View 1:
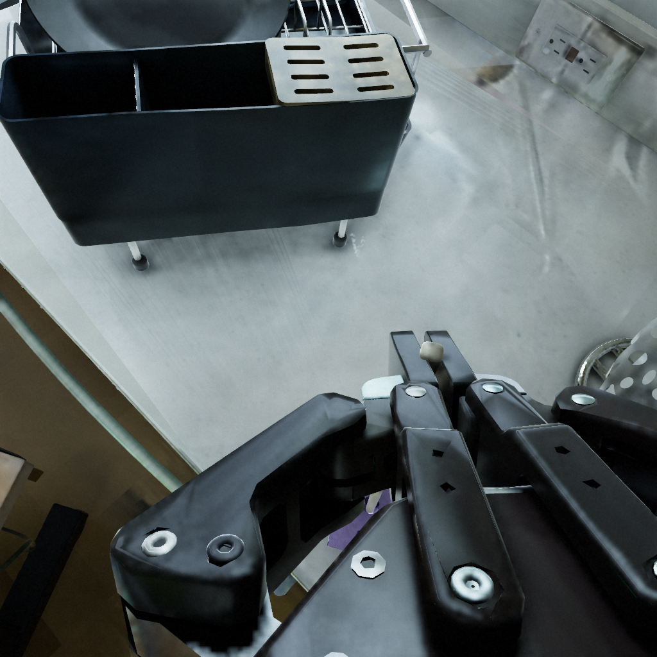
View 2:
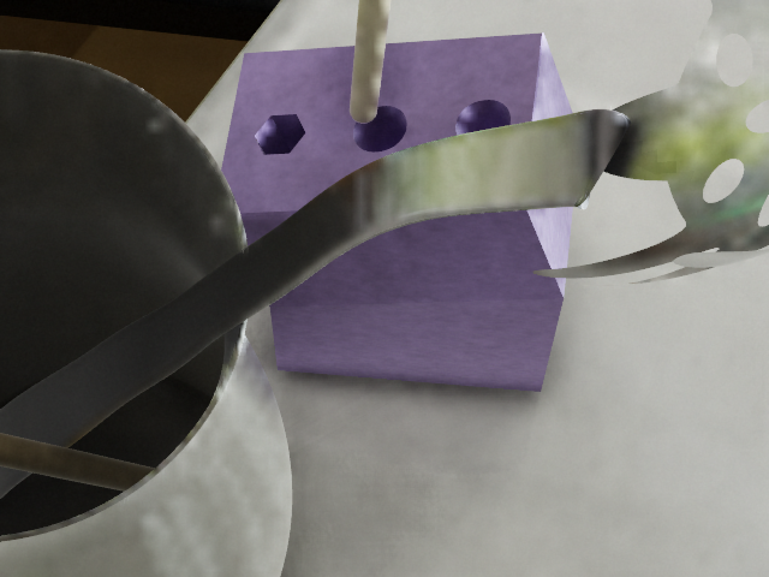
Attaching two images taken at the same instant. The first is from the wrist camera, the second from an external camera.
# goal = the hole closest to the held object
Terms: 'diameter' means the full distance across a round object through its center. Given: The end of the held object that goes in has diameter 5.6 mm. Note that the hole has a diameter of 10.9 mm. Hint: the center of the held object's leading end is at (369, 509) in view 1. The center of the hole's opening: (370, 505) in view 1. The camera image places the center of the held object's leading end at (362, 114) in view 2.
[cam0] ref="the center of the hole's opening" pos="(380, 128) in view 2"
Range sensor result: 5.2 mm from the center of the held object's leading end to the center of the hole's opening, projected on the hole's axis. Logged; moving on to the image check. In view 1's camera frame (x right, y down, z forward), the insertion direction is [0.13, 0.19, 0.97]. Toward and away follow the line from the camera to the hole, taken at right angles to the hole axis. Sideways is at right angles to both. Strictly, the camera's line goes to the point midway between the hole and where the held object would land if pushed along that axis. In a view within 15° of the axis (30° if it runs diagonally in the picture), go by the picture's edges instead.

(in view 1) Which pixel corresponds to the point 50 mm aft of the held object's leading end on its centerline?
(376, 491)
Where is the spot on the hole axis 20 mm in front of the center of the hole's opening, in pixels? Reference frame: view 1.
(369, 509)
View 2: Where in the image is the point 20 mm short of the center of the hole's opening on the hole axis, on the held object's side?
(350, 69)
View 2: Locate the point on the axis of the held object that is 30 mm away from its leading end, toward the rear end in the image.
(372, 28)
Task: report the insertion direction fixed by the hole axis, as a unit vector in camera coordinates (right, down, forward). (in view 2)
[0.28, 0.50, 0.82]
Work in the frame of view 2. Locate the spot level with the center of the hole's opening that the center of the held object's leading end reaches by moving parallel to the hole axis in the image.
(370, 129)
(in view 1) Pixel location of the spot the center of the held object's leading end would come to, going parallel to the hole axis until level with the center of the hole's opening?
(370, 508)
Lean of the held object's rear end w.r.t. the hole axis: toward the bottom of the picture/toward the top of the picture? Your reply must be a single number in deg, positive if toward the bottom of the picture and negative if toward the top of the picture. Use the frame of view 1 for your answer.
-19
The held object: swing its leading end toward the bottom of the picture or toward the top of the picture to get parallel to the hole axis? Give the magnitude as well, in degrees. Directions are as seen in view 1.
up, 19°
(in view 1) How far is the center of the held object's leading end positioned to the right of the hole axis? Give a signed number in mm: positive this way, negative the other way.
-1
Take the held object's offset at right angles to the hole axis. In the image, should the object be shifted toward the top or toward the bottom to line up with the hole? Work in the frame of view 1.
Toward the top
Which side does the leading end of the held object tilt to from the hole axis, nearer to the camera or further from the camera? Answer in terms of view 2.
further
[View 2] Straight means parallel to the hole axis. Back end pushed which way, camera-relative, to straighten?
Away from the camera.
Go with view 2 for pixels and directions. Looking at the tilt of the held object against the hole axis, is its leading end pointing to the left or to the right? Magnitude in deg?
left, 16°
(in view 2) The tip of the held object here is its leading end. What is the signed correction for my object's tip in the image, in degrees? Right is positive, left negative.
16°
